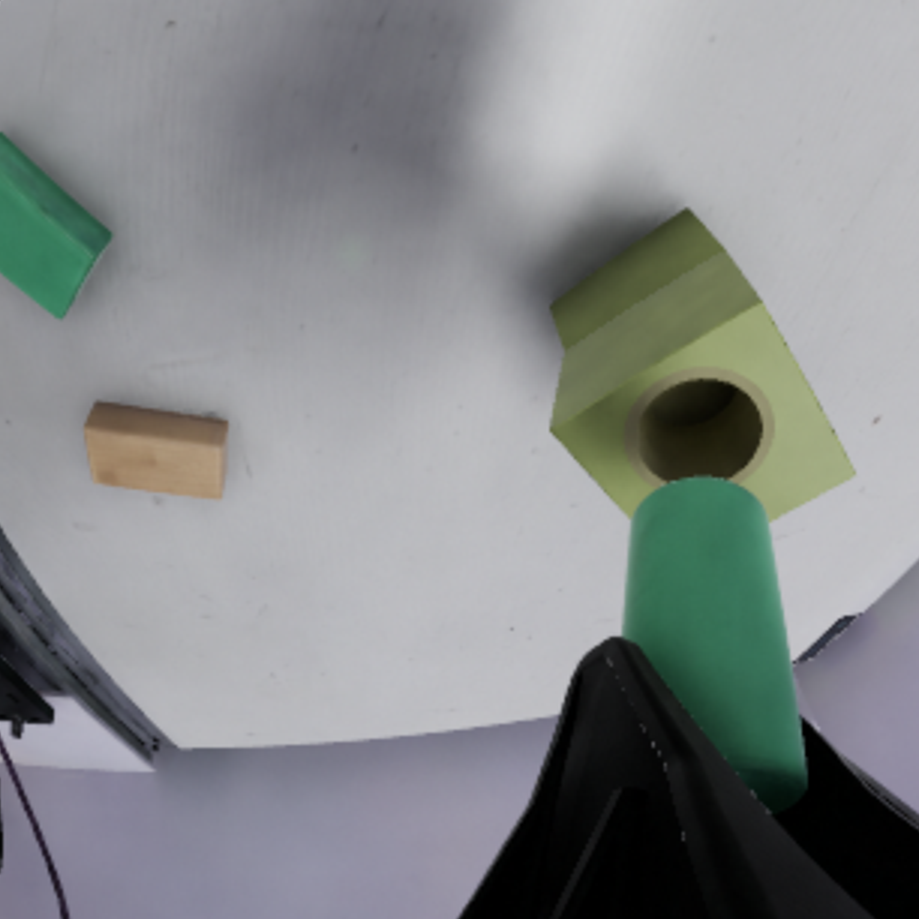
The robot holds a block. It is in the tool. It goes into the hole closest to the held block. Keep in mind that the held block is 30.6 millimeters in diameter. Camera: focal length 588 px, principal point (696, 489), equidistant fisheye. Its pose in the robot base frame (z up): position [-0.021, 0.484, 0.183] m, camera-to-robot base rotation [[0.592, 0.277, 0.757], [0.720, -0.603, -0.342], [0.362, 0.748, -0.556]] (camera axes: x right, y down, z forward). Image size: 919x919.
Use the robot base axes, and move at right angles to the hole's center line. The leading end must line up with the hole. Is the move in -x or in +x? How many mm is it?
0 mm

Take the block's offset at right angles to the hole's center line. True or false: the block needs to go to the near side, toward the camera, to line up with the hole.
True

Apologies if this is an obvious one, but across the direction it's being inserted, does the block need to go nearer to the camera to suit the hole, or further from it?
nearer

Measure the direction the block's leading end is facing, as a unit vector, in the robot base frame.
[0.39, 0.11, -0.92]

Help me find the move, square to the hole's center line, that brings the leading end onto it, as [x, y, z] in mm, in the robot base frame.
[-0.2, 5.6, -0.1]

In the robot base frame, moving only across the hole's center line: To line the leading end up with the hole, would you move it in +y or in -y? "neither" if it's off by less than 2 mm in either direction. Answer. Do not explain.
+y

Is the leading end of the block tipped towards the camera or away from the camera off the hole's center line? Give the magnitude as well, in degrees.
towards, 2.4°

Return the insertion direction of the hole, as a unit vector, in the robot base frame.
[0.37, 0.00, -0.93]

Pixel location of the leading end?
(699, 526)

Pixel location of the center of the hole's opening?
(699, 436)

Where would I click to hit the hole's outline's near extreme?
(688, 379)

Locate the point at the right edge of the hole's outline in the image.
(762, 423)

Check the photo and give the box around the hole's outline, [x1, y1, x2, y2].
[636, 379, 762, 487]

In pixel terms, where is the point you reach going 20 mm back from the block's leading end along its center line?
(702, 597)

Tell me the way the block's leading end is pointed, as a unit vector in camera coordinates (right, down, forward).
[-0.02, -0.64, 0.77]

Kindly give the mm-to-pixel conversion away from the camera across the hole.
3.3

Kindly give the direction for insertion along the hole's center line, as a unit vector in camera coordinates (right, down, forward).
[-0.12, -0.59, 0.80]

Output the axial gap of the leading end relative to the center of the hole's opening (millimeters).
31 mm

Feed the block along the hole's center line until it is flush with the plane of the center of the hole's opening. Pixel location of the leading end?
(684, 450)
